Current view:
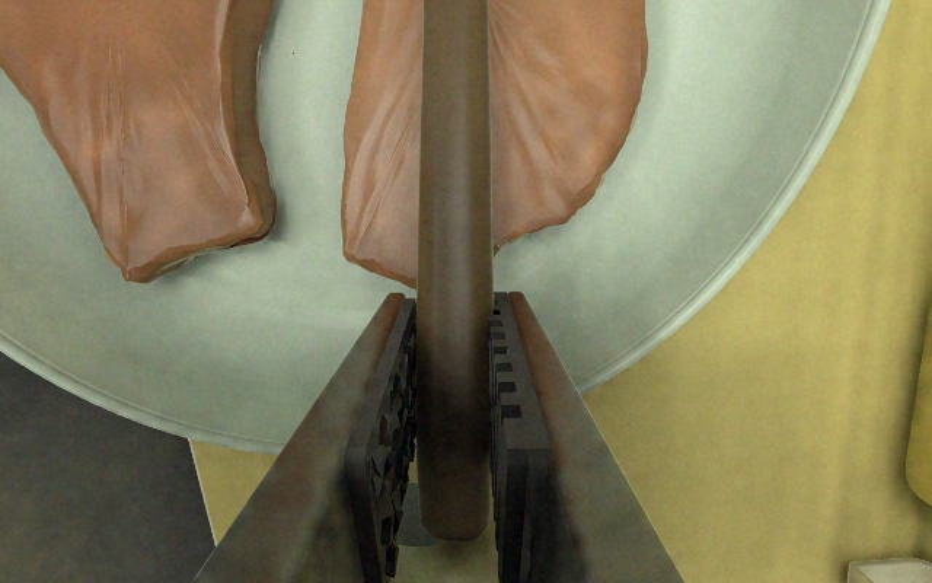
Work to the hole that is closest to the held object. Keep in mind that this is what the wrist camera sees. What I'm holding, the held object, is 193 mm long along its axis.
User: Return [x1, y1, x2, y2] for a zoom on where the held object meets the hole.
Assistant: [360, 133, 810, 583]
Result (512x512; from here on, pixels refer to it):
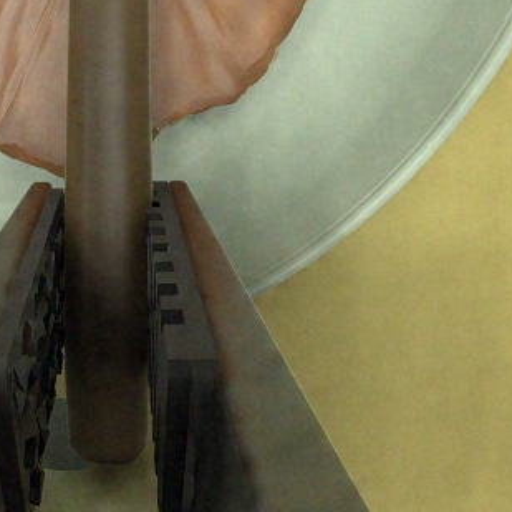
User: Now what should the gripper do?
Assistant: Swing the held object's back end 5° nearer to the camera, pivoting on its leading end. Move the held object 7.9 mm to the left and 5.3 mm further from the camera. Then guide it straight in.
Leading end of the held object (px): (108, 451)
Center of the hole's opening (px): (61, 430)
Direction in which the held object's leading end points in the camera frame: [0.00, 1.00, 0.10]
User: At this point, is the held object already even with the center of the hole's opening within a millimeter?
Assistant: Yes
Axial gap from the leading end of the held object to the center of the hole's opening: 0.5 mm
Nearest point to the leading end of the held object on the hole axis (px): (61, 427)
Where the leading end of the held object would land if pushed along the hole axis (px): (108, 453)
